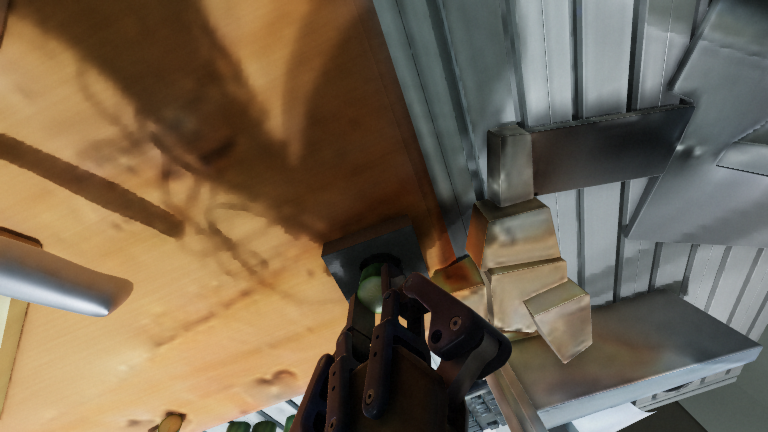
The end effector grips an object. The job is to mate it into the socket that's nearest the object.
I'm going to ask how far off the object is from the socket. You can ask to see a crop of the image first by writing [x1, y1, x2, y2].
[320, 230, 420, 330]
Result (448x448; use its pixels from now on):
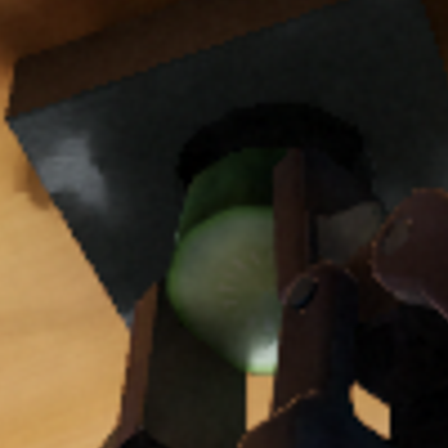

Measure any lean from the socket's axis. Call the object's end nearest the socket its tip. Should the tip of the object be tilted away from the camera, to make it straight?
No

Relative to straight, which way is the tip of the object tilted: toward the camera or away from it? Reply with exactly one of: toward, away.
away

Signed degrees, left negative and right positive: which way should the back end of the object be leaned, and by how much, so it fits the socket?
+8°

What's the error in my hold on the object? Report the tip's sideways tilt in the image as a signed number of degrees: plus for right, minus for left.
8°

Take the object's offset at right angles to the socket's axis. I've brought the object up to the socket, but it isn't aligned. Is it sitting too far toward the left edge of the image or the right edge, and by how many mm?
The left edge, 2 mm

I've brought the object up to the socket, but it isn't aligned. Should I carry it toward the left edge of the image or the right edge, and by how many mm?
The right edge, 2 mm

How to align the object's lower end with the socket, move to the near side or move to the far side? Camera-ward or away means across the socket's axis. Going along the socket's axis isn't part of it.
near side
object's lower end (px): (271, 228)
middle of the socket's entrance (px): (273, 184)
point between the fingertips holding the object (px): (260, 247)
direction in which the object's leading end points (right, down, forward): [0.05, -0.30, 0.95]
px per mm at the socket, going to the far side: 4.0
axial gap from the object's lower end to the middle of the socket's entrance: 7 mm
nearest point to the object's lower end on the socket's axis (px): (277, 207)
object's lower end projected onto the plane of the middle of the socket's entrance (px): (268, 205)
